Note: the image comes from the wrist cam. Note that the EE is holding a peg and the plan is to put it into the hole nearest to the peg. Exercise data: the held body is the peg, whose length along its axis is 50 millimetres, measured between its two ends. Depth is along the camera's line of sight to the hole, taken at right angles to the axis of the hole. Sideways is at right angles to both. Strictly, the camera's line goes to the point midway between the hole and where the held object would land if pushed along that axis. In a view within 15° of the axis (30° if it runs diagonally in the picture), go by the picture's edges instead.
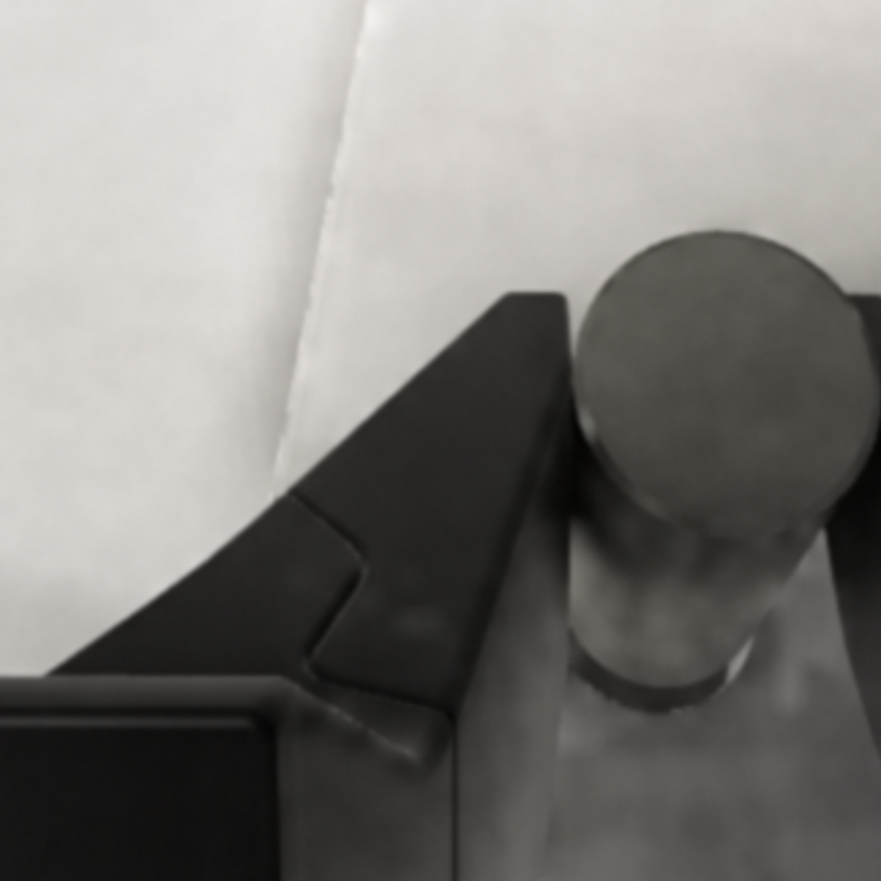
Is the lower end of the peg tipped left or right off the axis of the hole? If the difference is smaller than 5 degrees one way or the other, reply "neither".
neither
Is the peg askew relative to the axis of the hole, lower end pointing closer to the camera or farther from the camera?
farther
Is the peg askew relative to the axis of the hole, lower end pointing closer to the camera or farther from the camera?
farther
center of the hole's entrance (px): [653, 596]
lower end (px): [660, 572]
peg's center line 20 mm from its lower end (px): [681, 510]
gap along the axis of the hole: 6.0 mm
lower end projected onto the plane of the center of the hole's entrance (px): [650, 596]
